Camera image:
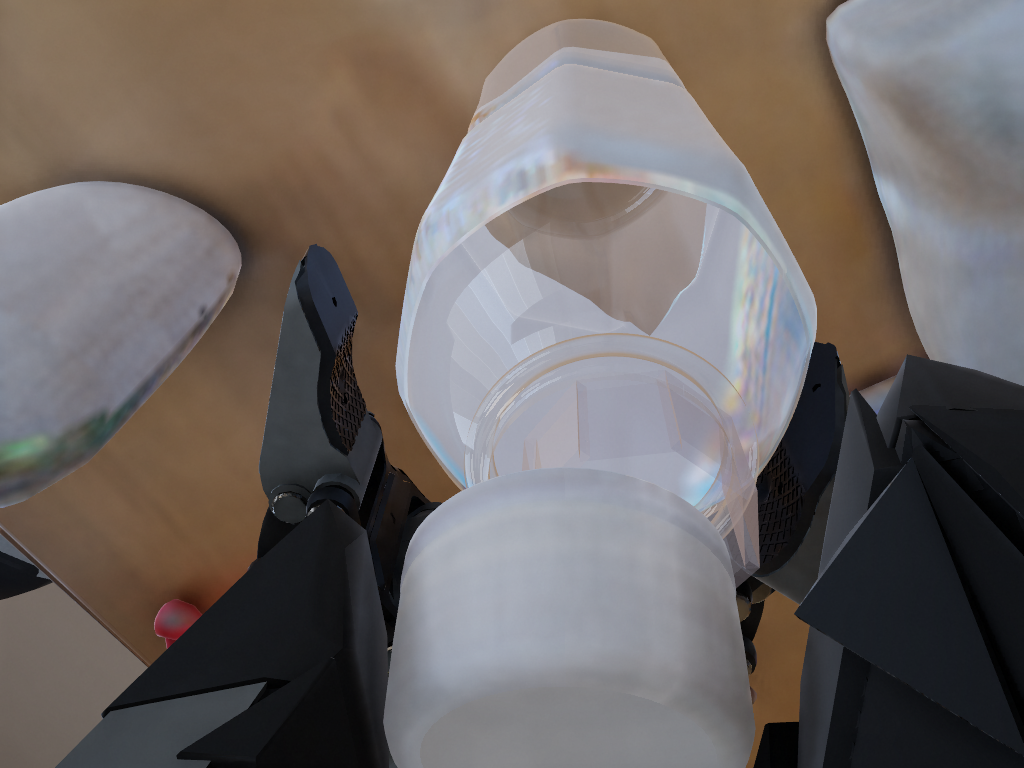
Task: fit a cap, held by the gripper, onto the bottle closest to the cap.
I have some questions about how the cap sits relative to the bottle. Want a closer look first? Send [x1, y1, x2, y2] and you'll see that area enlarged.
[280, 148, 900, 768]
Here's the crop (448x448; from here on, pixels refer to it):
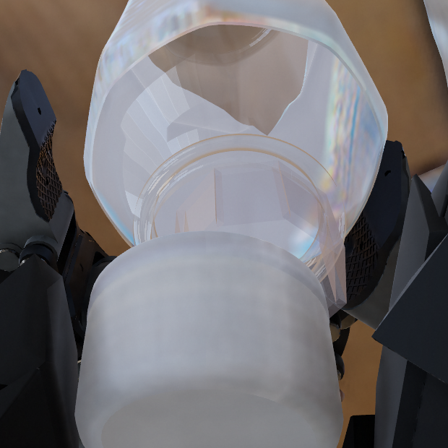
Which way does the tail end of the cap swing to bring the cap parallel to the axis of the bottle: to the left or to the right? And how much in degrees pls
Right, 1 degree
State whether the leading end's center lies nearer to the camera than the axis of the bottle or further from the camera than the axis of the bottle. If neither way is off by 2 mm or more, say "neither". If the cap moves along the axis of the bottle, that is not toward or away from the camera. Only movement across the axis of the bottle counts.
neither
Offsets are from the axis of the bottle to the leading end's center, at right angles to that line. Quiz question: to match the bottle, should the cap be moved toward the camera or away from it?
Away from it
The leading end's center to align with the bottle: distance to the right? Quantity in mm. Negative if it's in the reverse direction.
7.3
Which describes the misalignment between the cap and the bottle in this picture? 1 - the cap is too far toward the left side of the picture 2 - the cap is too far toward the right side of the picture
1
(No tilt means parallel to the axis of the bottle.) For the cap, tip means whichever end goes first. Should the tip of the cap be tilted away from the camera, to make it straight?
Yes
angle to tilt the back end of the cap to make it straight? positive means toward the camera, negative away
+12°
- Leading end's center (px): (206, 310)
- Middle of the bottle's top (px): (260, 284)
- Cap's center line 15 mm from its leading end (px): (207, 422)
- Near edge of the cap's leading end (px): (196, 228)
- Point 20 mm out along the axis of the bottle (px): (276, 403)
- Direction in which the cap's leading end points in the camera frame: [0.04, -0.65, 0.76]
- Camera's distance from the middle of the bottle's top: 8.5 cm
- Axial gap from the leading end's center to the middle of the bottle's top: 5.7 mm
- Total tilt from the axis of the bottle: 12 degrees
